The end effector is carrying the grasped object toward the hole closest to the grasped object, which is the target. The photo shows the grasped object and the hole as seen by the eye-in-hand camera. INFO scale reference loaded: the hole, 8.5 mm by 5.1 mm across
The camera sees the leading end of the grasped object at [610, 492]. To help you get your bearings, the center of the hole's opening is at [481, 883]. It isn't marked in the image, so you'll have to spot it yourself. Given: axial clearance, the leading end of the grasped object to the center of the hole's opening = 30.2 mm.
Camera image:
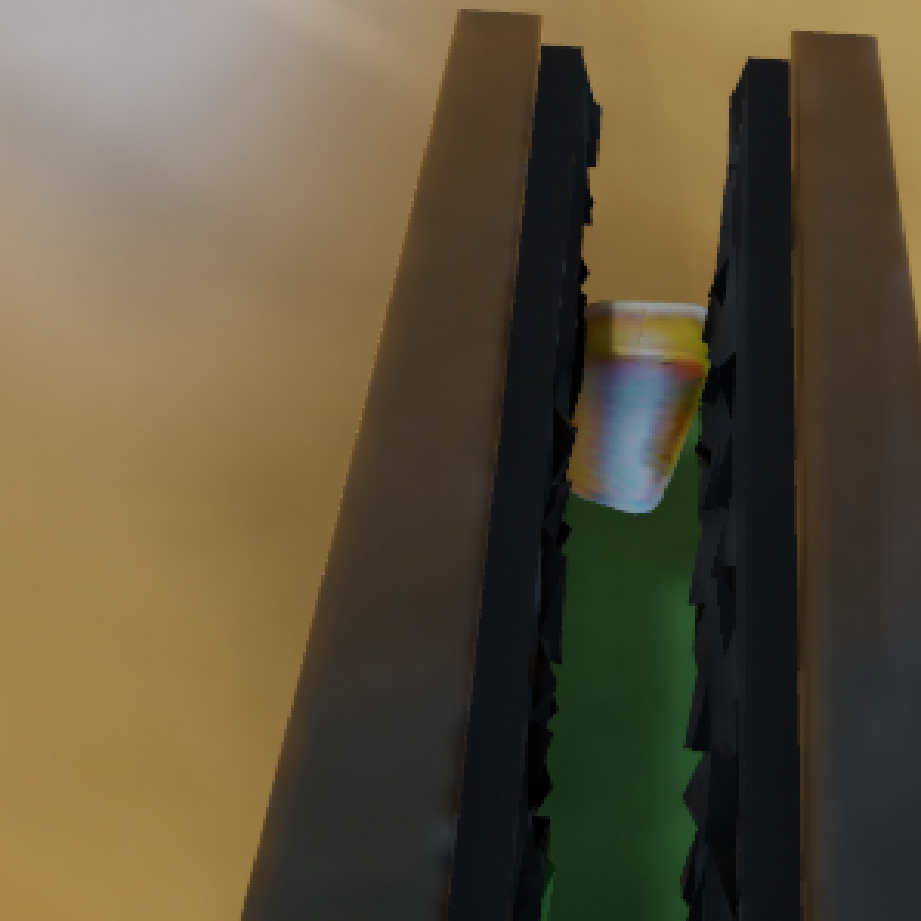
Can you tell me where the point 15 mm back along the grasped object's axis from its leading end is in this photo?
[653, 322]
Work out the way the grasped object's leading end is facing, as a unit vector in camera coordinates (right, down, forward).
[-0.12, 0.68, 0.72]
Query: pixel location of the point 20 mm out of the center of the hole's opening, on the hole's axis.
[545, 720]
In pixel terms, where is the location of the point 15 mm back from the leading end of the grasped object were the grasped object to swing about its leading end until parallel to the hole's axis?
[673, 326]
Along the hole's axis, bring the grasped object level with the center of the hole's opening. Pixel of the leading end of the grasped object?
[507, 760]
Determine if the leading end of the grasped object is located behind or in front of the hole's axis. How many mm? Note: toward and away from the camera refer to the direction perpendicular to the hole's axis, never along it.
Behind, 8.2 mm
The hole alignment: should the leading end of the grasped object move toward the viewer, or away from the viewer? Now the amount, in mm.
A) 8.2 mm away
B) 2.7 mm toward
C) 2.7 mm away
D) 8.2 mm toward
D
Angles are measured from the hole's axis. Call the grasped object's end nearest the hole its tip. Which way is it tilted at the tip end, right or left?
right
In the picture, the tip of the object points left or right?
right
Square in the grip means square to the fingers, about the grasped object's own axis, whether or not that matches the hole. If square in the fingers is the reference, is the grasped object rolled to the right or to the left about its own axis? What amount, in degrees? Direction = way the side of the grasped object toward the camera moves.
Left, 6°
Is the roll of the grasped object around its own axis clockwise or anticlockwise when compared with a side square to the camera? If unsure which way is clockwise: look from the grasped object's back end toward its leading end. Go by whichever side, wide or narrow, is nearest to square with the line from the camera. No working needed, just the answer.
Anticlockwise
